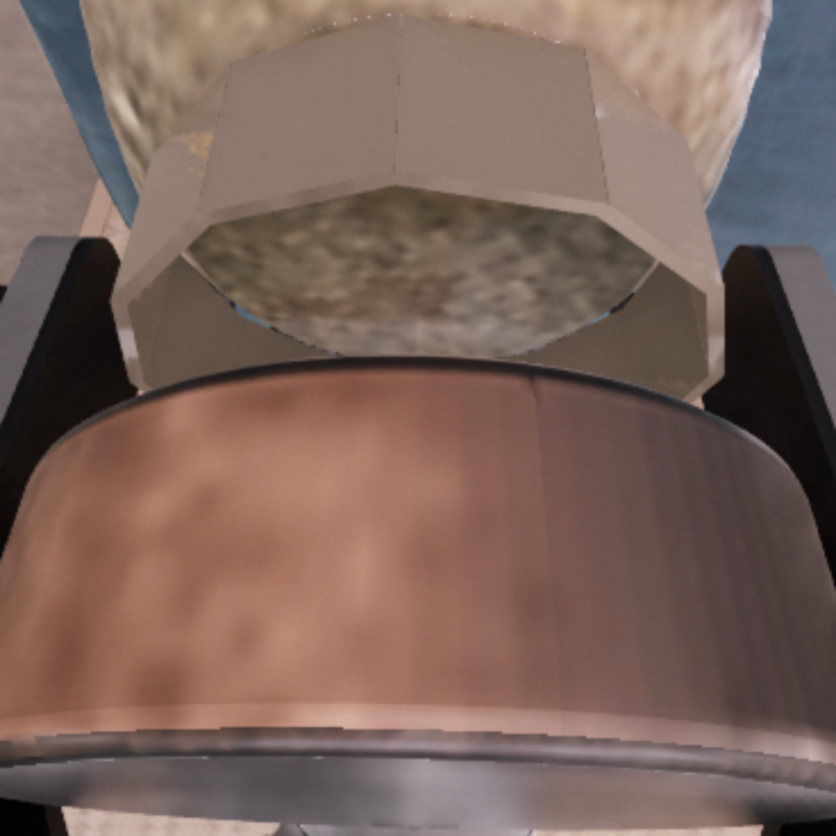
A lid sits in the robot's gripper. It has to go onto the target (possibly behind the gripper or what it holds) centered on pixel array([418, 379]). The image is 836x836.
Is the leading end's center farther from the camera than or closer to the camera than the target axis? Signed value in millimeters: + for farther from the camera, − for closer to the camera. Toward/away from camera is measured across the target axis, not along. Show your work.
Leading end at (414, 542), target at (418, 379)
Gap along the axis ≈ 15.2 mm
Pushed straight on, it lands at (418, 393)
Its miss has a component of 13.6 px farther from the camera
Scale that way ≈ 4.6 px/mm
Offset = 13.6 / 4.6 = 3.0 mm
Final answer: 3.0

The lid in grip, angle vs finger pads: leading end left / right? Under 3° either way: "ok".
ok

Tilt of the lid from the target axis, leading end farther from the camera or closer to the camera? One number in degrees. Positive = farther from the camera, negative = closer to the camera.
3

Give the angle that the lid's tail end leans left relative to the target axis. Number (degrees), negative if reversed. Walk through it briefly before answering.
Leading end at (414, 542)
20 mm back along its center line: (409, 803)
If it were straight, that would be at (408, 803)
The difference has a component of 0.7 px right
At about 13.09 px/mm, that's 0.7 / 13.09 = 0.1 mm
Its tail end leans asin(0.1 / 20) = 0° that way
Final answer: 0

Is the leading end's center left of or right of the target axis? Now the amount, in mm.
0.0 mm

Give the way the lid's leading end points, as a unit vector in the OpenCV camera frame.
[0.02, -0.80, 0.60]

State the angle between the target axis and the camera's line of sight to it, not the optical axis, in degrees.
62

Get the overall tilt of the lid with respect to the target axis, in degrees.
3
